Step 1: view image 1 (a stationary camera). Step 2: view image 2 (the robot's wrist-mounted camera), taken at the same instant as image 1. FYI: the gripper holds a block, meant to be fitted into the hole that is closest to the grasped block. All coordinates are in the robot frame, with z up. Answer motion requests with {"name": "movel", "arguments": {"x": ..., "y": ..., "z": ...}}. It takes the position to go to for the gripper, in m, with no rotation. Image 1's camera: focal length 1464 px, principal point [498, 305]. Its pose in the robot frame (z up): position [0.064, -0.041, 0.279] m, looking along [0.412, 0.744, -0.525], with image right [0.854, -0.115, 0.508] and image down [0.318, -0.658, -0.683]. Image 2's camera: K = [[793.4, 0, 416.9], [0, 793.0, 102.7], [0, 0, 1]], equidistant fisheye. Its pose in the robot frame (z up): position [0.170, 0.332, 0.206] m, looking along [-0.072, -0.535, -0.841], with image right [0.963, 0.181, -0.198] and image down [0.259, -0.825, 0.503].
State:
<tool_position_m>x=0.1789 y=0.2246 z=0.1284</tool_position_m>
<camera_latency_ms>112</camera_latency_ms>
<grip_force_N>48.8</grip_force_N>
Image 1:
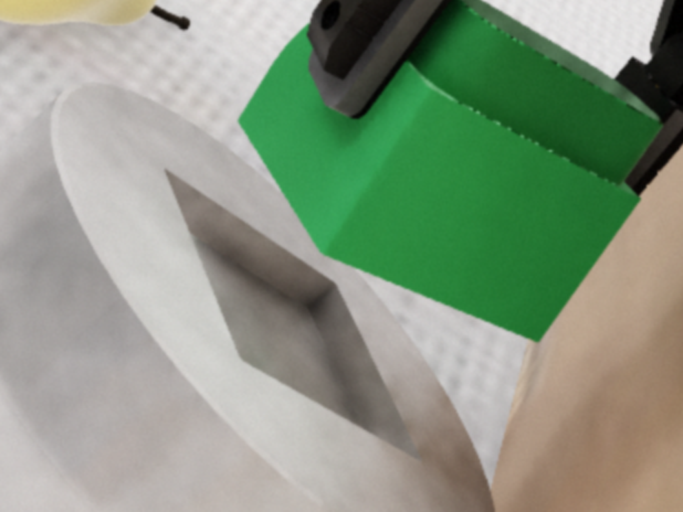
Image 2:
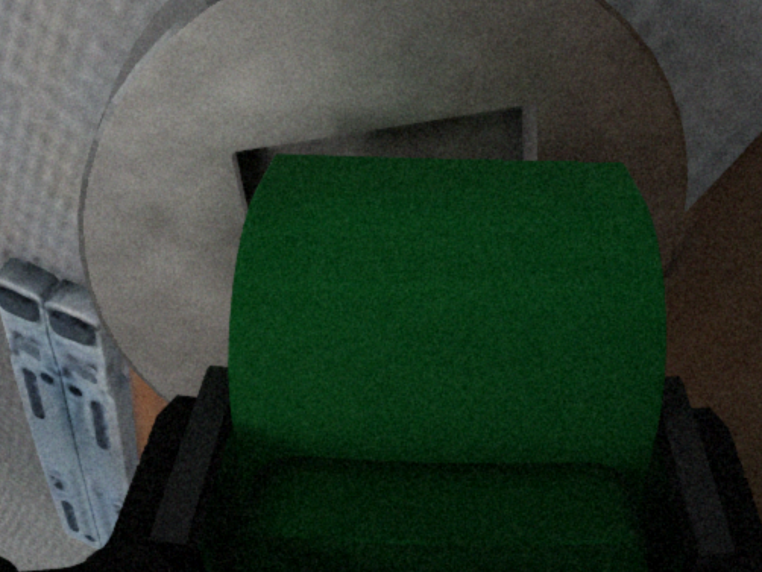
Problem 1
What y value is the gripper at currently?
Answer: 0.2246
